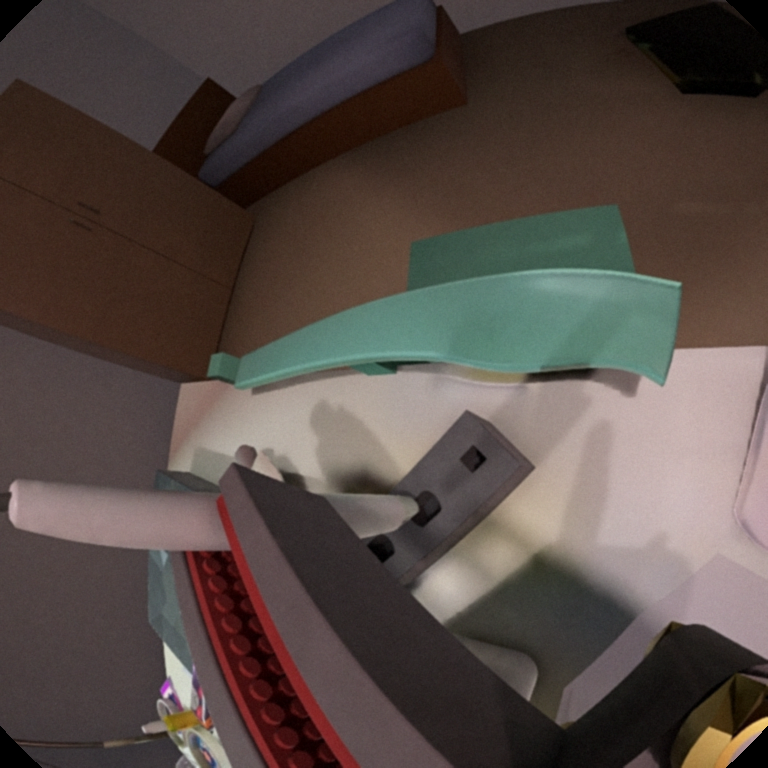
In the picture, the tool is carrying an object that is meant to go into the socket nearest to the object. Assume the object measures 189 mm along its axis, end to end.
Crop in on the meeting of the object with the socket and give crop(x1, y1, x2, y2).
crop(300, 450, 450, 600)
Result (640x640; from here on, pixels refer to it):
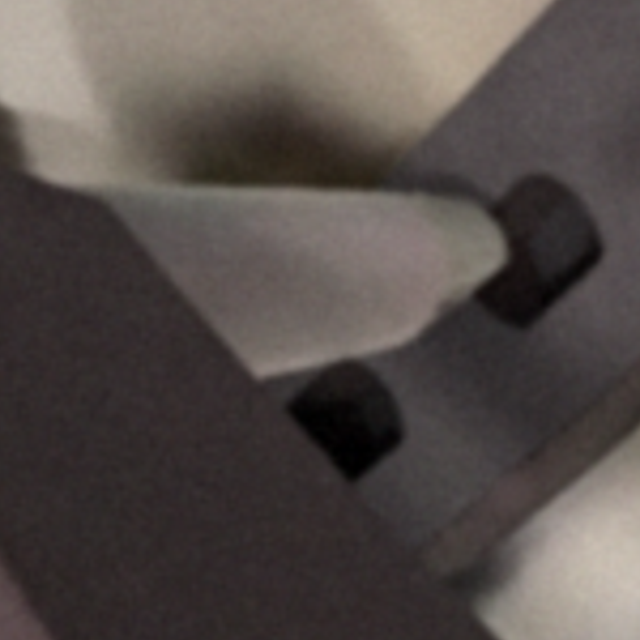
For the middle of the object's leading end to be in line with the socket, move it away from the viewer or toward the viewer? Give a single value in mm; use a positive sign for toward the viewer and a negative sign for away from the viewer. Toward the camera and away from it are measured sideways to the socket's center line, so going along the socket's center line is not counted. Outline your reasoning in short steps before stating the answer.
Leading end at (467, 259), socket at (527, 250)
Gap along the axis ≈ 12.5 mm
Pushed straight in, it lands at (524, 252)
Its miss has a component of 3.3 px away from the viewer
Scale that way ≈ 8.41 px/mm
Offset = 3.3 / 8.41 = 0.4 mm
So: 0.4
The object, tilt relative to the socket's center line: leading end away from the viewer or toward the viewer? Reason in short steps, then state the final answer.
If it were straight, the object would be seen about 29° from end-on
It's seen about 19° from end-on
Its rear end leans 29 - 19 = 10° toward the viewer, so its leading end points away from the viewer
So: Away
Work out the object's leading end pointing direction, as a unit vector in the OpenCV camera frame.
[0.40, 0.29, 0.87]
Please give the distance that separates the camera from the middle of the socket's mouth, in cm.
16.4 cm
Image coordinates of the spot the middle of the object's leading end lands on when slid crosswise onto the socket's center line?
(470, 257)
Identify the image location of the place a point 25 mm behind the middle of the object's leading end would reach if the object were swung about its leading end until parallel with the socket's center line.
(324, 275)
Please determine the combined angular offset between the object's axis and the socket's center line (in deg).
10
